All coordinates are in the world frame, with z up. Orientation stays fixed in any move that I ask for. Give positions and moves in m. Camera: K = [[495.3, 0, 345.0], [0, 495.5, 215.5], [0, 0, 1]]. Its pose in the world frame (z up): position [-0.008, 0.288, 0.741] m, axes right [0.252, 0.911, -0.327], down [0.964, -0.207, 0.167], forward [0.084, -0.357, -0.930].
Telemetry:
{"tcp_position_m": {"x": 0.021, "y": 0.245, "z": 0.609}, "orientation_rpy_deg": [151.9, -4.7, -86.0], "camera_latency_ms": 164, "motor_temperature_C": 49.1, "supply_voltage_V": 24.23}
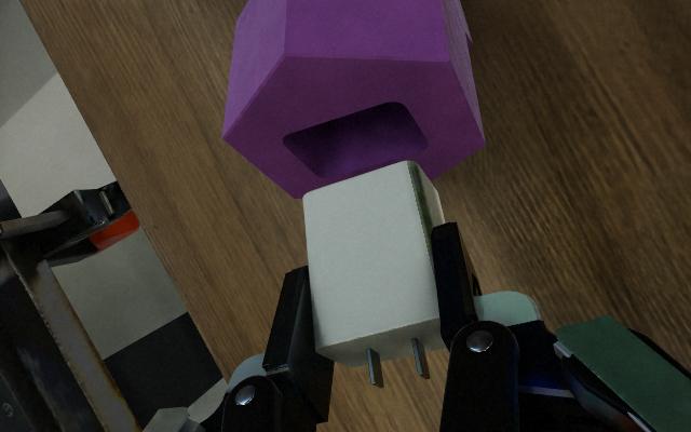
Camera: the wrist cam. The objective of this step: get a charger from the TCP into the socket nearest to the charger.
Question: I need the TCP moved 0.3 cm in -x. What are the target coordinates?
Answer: {"x": 0.018, "y": 0.245, "z": 0.609}
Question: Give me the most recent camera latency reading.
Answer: 164 ms
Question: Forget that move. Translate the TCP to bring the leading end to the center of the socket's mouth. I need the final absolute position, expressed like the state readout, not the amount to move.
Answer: {"x": 0.004, "y": 0.241, "z": 0.598}
